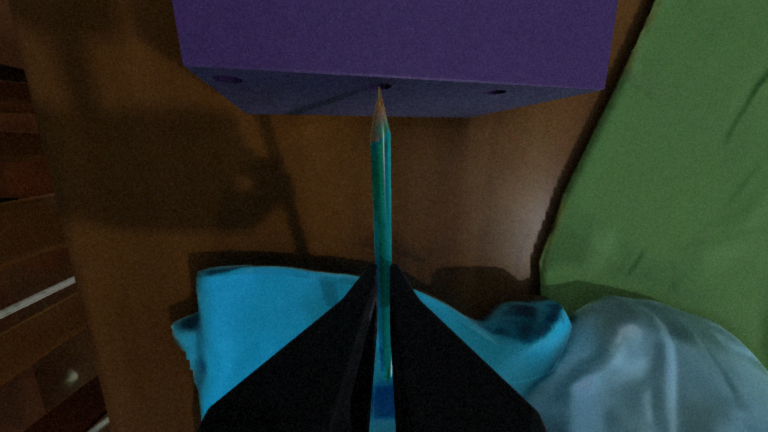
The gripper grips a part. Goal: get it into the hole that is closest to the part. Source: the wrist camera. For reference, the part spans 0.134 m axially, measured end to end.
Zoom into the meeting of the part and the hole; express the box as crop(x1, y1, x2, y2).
crop(310, 70, 440, 200)
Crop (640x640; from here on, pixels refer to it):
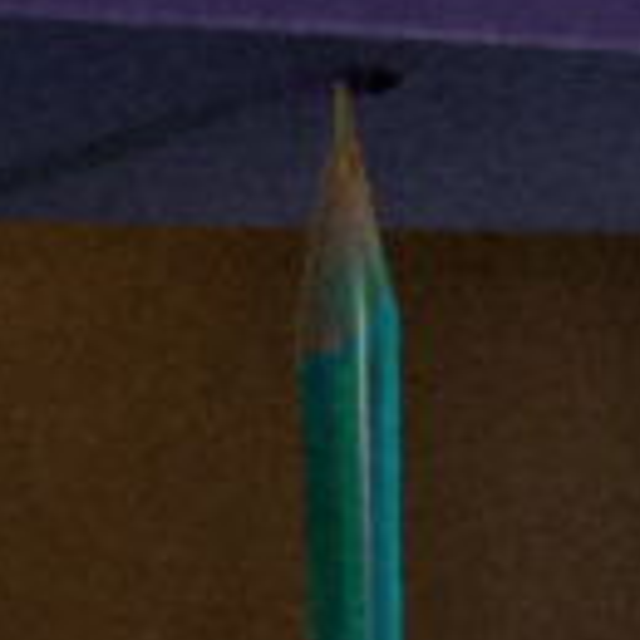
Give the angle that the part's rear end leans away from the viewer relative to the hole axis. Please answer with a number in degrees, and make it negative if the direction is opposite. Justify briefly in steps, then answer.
If it were straight, the part would be seen about 78° from end-on
It's seen about 92° from end-on
Its rear end leans 92 - 78 = 14° away from the viewer, so its leading end points toward the viewer
So: 14
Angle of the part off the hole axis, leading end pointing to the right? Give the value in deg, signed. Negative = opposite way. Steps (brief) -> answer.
Leading end at [340, 81]
30 mm back along its center line: [352, 557]
If it were straight, that would be at [351, 584]
The difference has a component of 1.0 px to the right
At about 14.94 px/mm, that's 1.0 / 14.94 = 0.1 mm
Its rear end leans asin(0.1 / 30) = 0° that way
So: 0
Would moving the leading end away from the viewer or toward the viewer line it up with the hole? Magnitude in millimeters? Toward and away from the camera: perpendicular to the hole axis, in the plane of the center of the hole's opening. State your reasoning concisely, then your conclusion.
Leading end at [340, 81], hole at [345, 82]
Gap along the axis ≈ 0.9 mm
Pushed straight in, it lands at [339, 65]
Its miss has a component of 18.0 px toward the viewer
Scale that way ≈ 3.85 px/mm
Offset = 18.0 / 3.85 = 4.7 mm
So: away, 4.7 mm
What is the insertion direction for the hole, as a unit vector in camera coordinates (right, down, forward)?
[-0.02, -0.97, -0.23]
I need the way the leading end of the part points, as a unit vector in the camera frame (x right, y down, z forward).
[-0.02, -0.89, -0.46]
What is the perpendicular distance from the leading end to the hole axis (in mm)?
4.7 mm
